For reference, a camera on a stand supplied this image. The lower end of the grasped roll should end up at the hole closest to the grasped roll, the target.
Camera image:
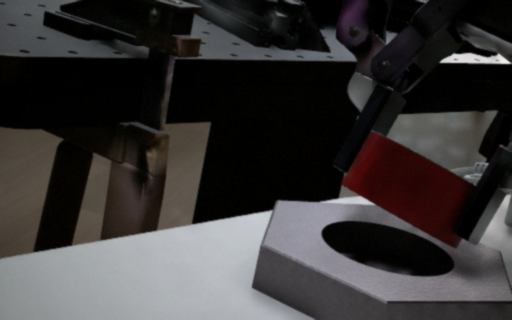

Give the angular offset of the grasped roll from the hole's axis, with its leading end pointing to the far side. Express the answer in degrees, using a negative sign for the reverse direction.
-17

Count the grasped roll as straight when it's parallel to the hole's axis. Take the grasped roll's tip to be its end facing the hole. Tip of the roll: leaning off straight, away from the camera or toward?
Toward

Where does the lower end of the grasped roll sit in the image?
[398, 216]

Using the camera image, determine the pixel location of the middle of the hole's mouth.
[387, 247]

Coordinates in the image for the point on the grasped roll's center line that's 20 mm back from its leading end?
[422, 172]

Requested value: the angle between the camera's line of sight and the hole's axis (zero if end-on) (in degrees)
71 degrees

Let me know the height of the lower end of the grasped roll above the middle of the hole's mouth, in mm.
13 mm

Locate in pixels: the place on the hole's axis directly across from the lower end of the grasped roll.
[395, 216]

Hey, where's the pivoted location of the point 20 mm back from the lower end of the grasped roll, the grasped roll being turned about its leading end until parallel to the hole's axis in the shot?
[409, 169]

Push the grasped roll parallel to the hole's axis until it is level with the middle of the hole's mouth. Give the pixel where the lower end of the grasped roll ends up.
[390, 247]

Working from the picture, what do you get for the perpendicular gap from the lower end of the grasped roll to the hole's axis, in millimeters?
1 mm
